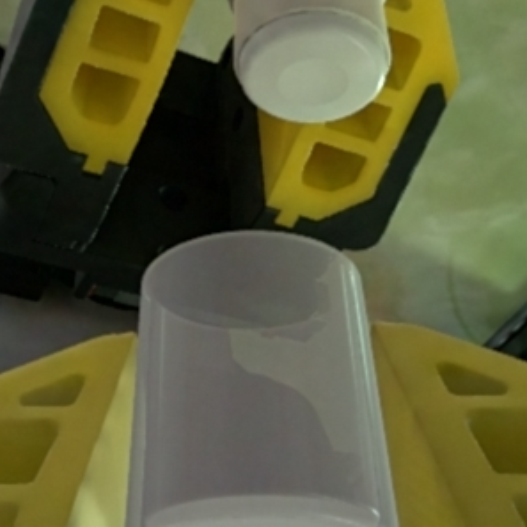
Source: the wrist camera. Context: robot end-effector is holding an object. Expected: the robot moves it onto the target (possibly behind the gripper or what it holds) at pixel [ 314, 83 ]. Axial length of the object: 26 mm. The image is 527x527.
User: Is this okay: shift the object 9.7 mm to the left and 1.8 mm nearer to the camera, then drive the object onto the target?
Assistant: Not yet. That move goes the wrong way. Shift the object 9.7 mm to the right and 1.8 mm nearer to the camera. Then push it straight on.
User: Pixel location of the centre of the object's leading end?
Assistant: (250, 285)
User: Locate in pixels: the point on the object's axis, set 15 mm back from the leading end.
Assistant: (256, 422)
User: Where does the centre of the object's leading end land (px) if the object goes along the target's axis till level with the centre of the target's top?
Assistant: (246, 95)
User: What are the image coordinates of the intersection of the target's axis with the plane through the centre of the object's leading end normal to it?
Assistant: (334, 275)
